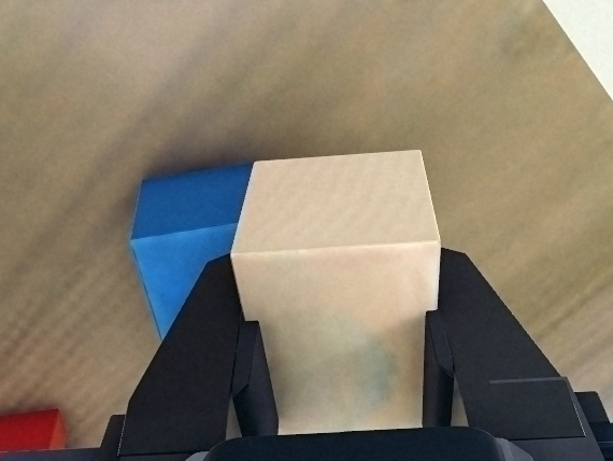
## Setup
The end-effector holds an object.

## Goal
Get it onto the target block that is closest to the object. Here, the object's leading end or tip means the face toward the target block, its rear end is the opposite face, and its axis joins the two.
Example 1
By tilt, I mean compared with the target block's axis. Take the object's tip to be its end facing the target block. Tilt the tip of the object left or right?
Left
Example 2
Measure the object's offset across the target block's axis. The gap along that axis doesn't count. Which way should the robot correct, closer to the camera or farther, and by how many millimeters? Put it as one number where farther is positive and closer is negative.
+15 mm
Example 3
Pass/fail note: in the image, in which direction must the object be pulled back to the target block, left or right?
Left
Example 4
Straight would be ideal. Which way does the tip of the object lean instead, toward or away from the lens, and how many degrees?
Toward the lens, 2.7°
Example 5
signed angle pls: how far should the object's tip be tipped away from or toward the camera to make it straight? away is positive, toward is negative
+2.7°
